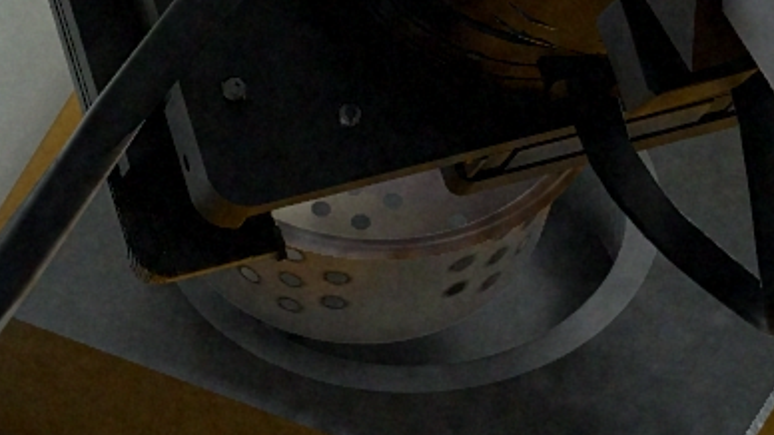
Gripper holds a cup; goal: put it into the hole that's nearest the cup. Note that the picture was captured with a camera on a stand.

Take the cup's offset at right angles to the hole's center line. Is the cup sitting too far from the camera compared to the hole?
No
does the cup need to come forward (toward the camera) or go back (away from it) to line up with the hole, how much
back, 1 mm
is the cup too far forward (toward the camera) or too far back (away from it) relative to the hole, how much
too far forward, 1 mm
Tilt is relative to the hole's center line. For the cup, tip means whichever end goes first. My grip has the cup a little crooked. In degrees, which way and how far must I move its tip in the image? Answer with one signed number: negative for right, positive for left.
-4°
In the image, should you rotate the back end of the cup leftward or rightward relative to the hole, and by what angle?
Leftward, 4°
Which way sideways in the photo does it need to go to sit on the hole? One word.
right
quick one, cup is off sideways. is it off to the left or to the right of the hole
to the left
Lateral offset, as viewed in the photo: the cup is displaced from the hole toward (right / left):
Left
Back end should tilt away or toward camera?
away
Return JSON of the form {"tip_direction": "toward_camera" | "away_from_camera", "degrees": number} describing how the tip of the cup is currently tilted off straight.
{"tip_direction": "away_from_camera", "degrees": 10}
